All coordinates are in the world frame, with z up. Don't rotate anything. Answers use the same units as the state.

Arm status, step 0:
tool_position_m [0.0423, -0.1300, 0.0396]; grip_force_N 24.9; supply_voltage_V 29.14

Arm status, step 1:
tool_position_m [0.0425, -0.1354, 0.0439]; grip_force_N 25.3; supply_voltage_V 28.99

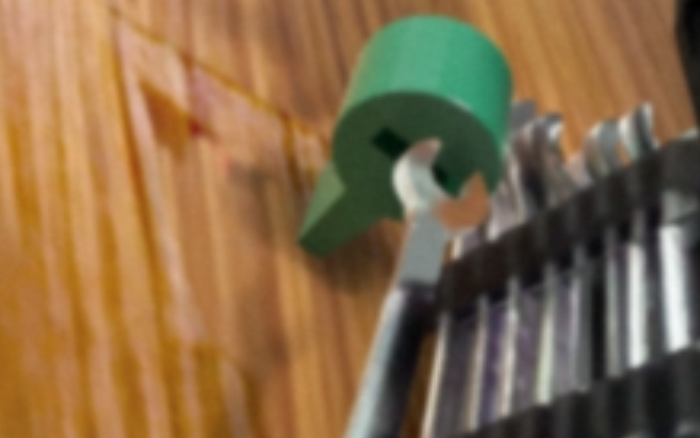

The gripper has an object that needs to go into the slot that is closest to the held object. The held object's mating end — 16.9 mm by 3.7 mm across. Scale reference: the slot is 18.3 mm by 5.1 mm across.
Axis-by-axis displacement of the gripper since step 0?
[0.0002, -0.0054, 0.0043]
